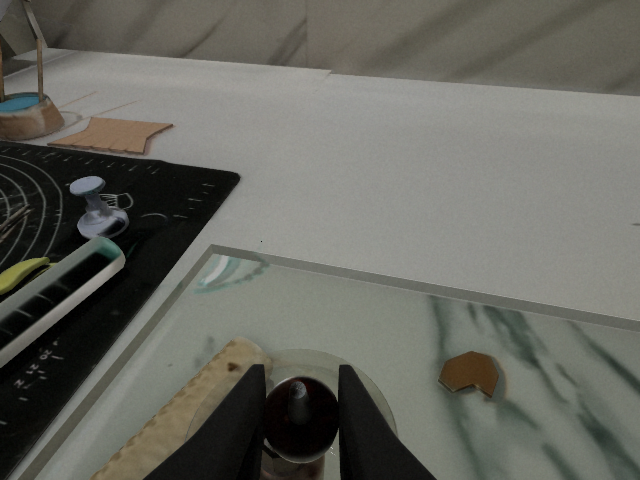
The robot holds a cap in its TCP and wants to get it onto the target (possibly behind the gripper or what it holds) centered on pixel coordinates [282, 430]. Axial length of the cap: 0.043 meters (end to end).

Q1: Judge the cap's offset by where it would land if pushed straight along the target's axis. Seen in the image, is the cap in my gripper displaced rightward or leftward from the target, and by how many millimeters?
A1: Rightward, 5.9 mm

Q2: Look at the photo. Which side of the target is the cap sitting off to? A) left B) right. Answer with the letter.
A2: B

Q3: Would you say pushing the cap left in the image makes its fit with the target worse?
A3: No

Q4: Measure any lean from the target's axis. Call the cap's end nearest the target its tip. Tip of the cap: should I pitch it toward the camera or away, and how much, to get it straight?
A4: Toward, 16.7°

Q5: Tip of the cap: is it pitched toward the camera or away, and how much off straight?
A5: Away, 16.7°

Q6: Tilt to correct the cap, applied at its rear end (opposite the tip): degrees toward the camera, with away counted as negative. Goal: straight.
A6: -16.7°

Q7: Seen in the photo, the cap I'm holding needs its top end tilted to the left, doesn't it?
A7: No

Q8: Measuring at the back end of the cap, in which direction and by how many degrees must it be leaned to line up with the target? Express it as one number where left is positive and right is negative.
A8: -1.8°
